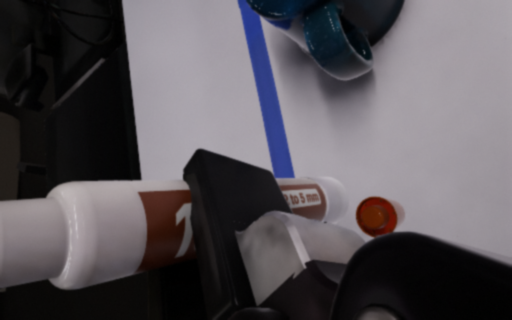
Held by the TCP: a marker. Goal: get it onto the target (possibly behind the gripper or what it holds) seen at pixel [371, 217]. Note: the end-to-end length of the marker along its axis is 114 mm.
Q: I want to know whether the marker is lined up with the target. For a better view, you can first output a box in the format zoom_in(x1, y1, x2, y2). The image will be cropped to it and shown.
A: zoom_in(260, 80, 430, 250)
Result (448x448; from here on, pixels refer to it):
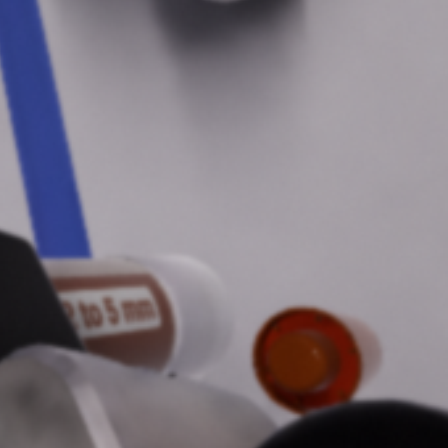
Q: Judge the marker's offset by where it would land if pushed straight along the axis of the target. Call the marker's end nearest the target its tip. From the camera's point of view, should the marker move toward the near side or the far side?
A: Toward the near side.
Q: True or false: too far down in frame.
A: False
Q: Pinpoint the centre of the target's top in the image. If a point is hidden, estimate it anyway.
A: (294, 363)
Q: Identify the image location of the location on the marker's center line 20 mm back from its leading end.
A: (101, 326)
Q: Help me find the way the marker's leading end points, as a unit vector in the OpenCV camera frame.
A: [0.64, 0.04, 0.77]
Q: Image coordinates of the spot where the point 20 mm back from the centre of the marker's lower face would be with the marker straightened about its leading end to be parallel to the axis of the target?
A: (104, 322)
